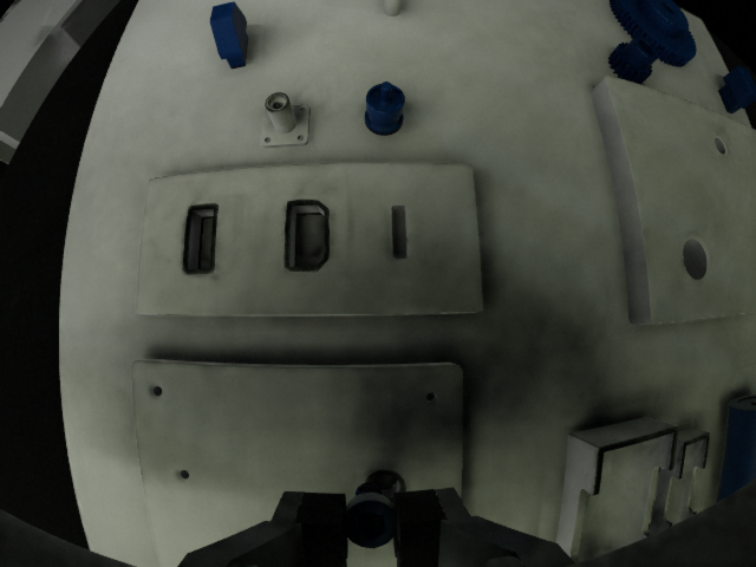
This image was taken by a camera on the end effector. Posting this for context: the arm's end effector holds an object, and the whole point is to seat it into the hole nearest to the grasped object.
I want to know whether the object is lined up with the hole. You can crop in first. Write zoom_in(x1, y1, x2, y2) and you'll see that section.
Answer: zoom_in(310, 440, 430, 560)
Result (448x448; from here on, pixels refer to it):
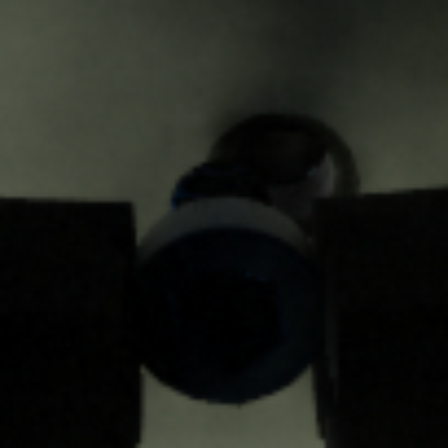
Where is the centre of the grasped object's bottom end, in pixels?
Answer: x=220, y=204
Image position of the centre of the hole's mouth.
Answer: x=281, y=179
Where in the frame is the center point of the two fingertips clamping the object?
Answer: x=224, y=277
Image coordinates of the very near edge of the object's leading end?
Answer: x=217, y=158
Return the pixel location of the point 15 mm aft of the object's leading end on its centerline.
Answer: x=223, y=258
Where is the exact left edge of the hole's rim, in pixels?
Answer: x=225, y=183
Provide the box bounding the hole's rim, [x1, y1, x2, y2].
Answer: [225, 131, 335, 227]
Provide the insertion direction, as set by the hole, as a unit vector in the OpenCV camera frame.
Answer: [-0.03, 0.12, 0.99]
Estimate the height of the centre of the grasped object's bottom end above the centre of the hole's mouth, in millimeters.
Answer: 5.8
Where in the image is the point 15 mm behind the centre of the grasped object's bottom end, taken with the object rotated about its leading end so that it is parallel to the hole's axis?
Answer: x=221, y=290
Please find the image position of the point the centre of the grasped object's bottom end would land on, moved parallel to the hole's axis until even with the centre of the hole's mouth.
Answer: x=220, y=177
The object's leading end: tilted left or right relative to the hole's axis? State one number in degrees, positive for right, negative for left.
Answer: -1
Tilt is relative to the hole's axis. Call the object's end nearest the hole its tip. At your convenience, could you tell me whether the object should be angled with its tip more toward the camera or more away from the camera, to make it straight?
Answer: Toward
